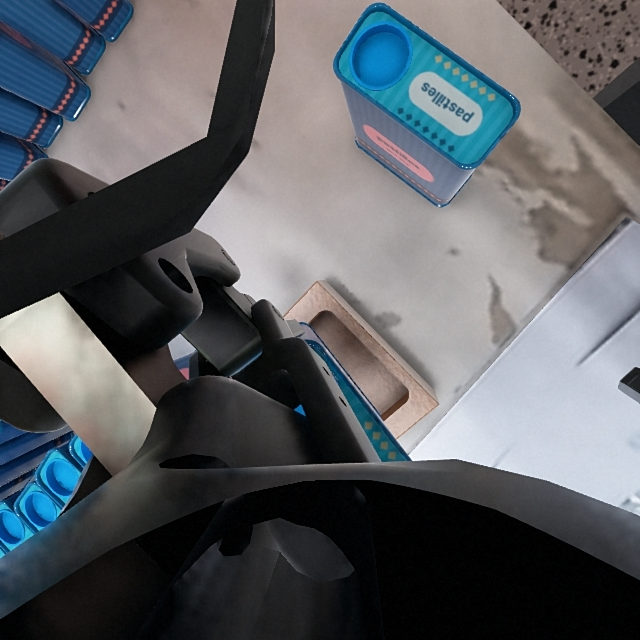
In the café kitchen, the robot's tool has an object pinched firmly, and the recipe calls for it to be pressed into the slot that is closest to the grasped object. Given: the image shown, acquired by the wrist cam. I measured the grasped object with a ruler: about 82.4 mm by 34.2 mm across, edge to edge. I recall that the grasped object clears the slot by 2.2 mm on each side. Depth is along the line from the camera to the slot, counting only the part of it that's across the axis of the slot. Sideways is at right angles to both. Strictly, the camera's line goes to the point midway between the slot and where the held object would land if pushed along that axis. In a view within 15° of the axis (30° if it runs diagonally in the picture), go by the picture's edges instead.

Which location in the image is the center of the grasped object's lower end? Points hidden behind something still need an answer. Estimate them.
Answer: (323, 386)

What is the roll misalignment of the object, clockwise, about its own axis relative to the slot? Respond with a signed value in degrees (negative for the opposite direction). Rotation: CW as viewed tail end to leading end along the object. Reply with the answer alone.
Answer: 7

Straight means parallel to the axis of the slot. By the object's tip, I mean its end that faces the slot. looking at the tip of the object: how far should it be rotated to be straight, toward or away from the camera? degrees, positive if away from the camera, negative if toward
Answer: -11°

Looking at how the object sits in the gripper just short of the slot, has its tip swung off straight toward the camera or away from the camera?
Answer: Its tip has swung 11° away from the camera.

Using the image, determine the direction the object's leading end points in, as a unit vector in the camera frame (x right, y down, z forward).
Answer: [-0.07, -0.06, 1.00]

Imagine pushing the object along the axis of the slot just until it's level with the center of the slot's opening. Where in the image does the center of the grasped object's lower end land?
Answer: (332, 371)

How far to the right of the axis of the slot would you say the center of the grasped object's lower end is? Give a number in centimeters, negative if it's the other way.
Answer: -1.0

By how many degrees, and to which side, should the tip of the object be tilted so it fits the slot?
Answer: 12° to the right

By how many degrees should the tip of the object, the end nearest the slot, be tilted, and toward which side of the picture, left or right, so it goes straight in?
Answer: 12° to the right

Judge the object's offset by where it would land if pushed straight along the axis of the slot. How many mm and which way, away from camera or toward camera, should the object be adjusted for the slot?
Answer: 8 mm toward the camera.

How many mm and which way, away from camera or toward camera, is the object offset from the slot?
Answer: 8 mm away from the camera.

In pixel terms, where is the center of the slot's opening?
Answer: (349, 368)
